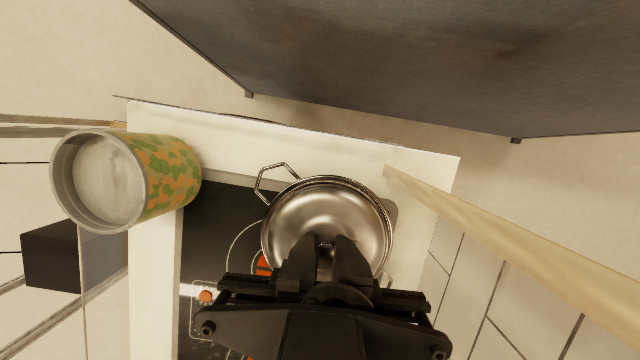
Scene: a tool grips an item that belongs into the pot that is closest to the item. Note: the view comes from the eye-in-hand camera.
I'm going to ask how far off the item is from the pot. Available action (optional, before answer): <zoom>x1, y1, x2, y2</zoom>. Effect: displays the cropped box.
<zoom>170, 100, 400, 330</zoom>
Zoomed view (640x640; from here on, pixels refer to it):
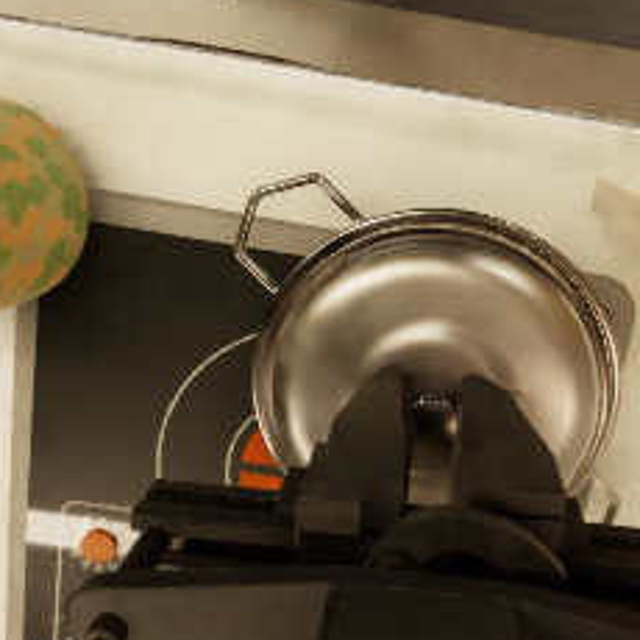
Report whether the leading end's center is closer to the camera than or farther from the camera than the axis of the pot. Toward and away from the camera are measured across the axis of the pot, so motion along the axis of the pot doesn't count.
Closer
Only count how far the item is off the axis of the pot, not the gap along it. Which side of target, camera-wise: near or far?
Near.
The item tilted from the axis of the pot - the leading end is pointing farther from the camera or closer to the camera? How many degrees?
Farther, 4°
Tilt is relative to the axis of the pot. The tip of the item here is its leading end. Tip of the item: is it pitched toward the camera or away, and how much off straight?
Away, 4°
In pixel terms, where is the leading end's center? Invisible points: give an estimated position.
(432, 394)
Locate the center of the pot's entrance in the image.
(434, 391)
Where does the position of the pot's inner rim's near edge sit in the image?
(433, 220)
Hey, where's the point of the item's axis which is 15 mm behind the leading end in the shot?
(432, 420)
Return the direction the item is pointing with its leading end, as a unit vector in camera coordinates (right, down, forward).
[0.03, -0.14, 0.99]
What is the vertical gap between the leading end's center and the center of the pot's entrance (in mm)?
4.7 mm
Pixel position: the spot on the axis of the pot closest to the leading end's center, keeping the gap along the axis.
(435, 399)
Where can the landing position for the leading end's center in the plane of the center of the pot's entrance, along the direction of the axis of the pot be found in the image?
(432, 385)
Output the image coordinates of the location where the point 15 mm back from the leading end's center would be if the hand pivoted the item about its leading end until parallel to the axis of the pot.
(432, 424)
